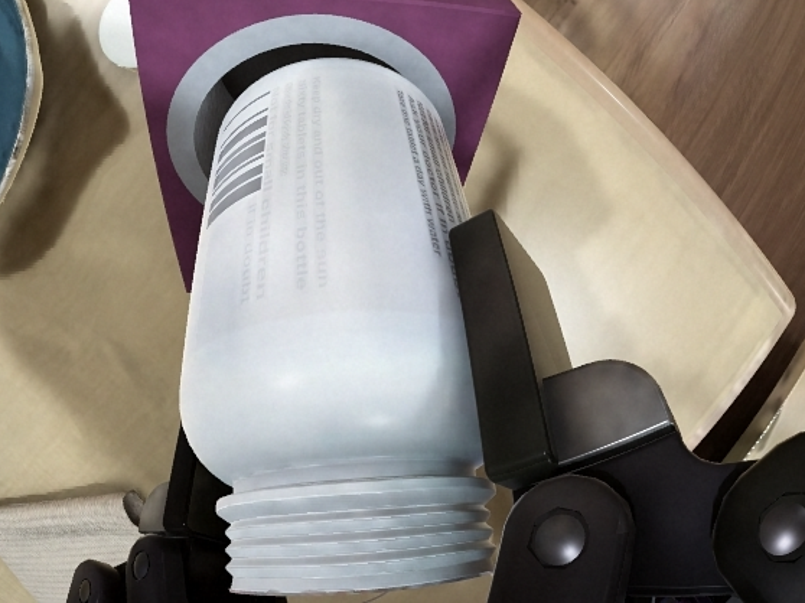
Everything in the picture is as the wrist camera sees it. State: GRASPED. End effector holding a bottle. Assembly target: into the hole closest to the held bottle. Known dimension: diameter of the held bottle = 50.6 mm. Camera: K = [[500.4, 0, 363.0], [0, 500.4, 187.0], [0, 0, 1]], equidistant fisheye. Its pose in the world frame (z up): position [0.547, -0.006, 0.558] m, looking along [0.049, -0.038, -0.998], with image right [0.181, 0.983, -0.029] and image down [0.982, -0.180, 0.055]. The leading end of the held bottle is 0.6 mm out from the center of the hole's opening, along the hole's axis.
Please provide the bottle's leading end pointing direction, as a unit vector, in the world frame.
[-0.68, 0.02, -0.73]
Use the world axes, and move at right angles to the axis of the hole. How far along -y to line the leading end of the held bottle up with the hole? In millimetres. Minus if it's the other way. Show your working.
Move right ≈ -4.3 mm, along [0.12, 0.99, -0.11]
Move farther from the camera ≈ -0.1 mm, along [0.72, -0.16, -0.67]
y: -4.3 × 0.99 + -0.1 × -0.16 = -4.2 mm
Final answer: +4.2
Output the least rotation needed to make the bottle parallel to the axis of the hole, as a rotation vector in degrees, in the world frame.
[-1, 0, 1]
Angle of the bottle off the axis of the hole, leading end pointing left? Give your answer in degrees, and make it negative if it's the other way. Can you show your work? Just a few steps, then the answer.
Leading end at (331, 148)
50 mm back along its center line: (344, 355)
If it were straight, that would be at (349, 353)
The difference has a component of 5.2 px left
At about 6.22 px/mm, that's 5.2 / 6.22 = 0.8 mm
Its rear end leans asin(0.8 / 50) = 1° that way, so its leading end points right
Final answer: -1
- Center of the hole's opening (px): (311, 148)
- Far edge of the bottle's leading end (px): (334, 220)
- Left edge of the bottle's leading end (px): (223, 155)
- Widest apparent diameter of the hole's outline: 235 px
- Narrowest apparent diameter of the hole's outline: 181 px
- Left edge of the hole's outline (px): (196, 156)
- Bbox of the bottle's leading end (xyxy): [221, 55, 439, 220]
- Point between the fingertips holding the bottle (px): (356, 309)
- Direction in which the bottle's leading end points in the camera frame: [-0.08, -0.71, 0.69]
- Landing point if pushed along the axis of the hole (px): (331, 147)
